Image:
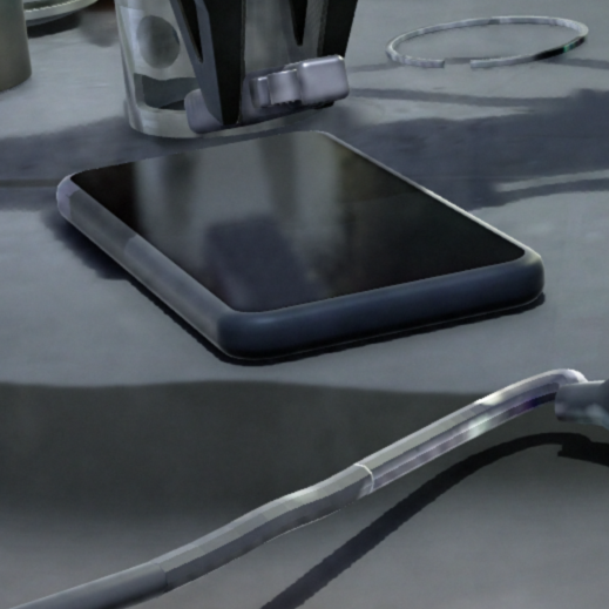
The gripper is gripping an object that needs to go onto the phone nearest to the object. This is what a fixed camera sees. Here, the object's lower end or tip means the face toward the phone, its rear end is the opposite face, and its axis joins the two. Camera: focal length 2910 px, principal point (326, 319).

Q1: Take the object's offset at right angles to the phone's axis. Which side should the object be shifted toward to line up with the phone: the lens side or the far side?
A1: the lens side

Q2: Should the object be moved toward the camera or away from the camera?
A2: toward the camera

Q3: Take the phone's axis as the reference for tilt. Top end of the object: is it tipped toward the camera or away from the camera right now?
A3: away

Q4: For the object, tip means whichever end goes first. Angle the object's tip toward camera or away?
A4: away

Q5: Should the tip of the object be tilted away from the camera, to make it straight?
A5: Yes

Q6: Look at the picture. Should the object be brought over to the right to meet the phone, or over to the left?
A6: right

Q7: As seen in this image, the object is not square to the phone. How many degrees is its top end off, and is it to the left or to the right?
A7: 5 degrees, to the left

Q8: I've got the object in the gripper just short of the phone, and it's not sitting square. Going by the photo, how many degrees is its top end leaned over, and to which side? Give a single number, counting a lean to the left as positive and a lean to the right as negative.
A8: 5°
